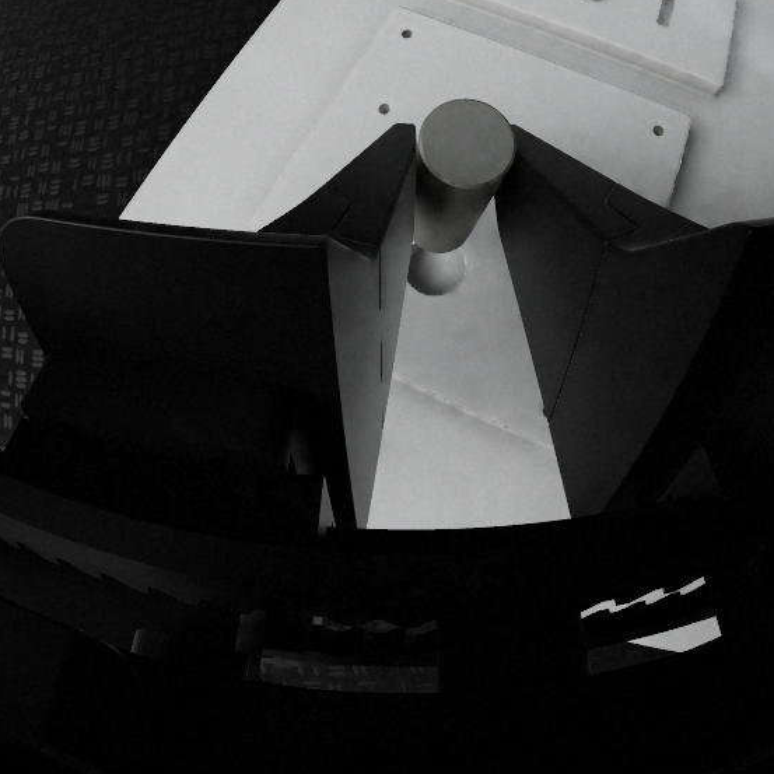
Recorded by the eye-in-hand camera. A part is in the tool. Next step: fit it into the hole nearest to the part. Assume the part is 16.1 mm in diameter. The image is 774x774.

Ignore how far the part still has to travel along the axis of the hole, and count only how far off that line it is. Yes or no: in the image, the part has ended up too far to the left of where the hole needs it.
No

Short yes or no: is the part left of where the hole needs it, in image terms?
No

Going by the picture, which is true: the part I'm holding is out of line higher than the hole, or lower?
higher

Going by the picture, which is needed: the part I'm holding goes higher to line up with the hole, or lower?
lower

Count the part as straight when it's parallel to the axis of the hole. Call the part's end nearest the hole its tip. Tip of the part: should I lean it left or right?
Right.

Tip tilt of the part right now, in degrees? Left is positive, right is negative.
+8°

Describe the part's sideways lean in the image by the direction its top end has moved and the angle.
Right, 8°

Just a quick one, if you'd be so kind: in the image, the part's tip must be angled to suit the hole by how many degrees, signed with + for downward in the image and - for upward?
+3°
